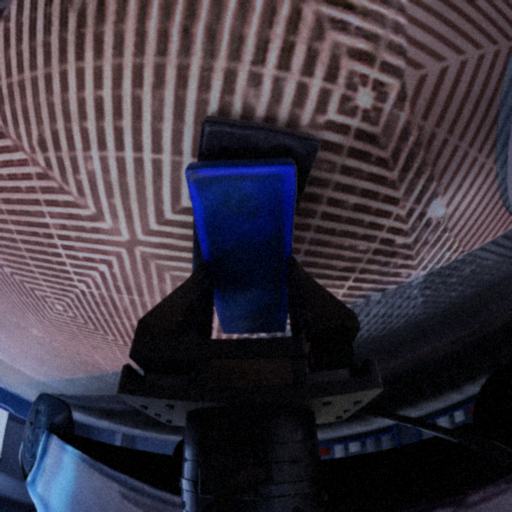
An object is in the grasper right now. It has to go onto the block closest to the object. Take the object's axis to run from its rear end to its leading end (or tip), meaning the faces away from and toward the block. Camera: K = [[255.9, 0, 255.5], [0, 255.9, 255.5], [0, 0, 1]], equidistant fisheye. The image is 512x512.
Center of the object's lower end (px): [248, 262]
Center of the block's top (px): [240, 233]
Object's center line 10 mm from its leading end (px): [248, 272]
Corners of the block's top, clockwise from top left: [200, 121], [322, 143], [264, 298], [191, 290]
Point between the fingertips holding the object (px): [248, 261]
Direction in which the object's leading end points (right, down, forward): [-0.02, -0.65, 0.76]
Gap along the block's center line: 13.0 mm
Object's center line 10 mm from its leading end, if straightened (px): [248, 273]
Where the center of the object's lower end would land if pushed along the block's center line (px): [248, 248]
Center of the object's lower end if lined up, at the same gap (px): [240, 247]

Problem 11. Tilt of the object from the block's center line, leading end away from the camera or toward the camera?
Away

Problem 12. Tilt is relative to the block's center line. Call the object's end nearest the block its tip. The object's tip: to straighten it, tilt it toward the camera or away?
Toward, by 5.4°.

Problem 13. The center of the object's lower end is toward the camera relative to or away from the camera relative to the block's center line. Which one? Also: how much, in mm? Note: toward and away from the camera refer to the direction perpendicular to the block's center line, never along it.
13.9 mm away

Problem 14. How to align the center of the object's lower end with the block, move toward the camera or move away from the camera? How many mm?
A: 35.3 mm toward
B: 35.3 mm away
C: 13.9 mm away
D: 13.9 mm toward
D

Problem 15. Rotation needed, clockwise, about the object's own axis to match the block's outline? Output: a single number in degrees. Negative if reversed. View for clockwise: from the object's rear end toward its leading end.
13.7

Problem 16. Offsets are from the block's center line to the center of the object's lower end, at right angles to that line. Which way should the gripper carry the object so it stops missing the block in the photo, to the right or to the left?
It should carry it to the left.

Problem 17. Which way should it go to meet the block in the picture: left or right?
Left

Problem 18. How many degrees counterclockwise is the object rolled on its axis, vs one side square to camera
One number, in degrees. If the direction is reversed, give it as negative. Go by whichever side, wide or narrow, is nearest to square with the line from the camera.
3.9
